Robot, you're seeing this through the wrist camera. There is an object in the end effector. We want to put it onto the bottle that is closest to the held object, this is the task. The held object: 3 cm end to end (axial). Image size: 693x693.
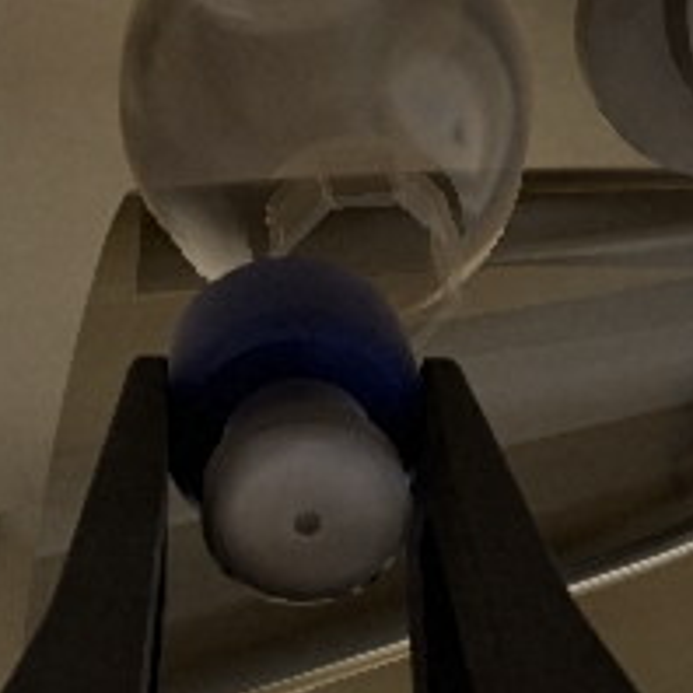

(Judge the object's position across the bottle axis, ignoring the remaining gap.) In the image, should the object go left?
No

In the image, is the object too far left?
Yes

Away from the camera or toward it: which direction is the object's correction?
Toward the camera.

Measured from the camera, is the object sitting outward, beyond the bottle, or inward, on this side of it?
Outward

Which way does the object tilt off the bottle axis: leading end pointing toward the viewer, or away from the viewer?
away
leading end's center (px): (288, 373)
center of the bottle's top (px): (368, 280)
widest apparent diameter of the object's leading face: 249 px
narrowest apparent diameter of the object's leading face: 224 px
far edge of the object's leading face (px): (307, 480)
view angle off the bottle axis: 28°
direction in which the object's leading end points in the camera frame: [-0.04, -0.44, 0.90]
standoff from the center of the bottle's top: 3.3 mm
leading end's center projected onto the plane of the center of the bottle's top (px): (286, 358)
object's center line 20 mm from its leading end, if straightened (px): (299, 484)
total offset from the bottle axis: 12.5 mm
